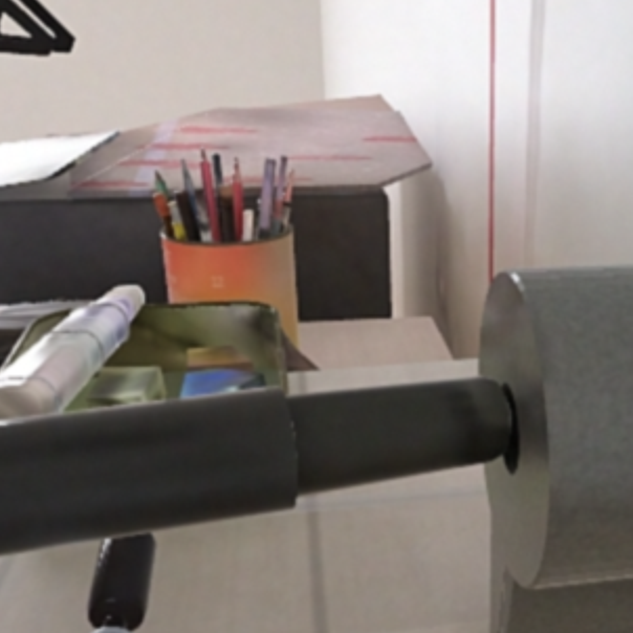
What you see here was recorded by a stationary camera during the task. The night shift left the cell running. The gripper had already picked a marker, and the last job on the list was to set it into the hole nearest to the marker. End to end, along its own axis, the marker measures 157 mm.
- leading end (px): [501, 415]
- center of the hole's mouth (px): [508, 428]
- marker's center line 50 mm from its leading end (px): [141, 467]
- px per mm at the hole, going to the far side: 1.4
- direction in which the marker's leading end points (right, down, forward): [0.90, -0.12, 0.42]
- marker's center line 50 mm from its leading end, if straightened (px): [143, 441]
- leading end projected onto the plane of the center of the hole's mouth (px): [511, 415]
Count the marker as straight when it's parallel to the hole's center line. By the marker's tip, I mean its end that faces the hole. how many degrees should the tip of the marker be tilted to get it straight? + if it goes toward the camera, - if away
+12°
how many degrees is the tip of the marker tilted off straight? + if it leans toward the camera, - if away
-12°
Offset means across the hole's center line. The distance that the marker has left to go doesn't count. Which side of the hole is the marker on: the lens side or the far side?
the lens side
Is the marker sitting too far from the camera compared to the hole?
No
